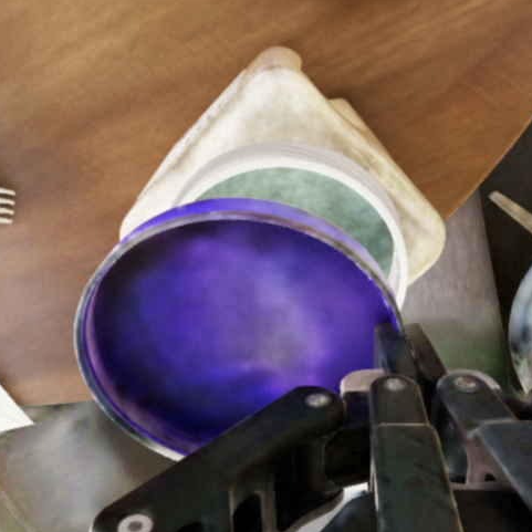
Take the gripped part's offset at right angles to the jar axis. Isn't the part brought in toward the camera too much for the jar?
No

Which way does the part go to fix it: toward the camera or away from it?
Toward the camera, 14.0 mm.

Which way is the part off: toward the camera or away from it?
Away from the camera, 14.0 mm.

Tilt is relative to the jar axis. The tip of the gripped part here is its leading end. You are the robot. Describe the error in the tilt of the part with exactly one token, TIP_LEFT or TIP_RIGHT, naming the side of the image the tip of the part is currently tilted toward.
TIP_RIGHT

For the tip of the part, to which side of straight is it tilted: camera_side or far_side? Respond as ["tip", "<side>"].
["tip", "camera_side"]

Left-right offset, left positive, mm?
11.8 mm

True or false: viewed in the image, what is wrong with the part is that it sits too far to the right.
False
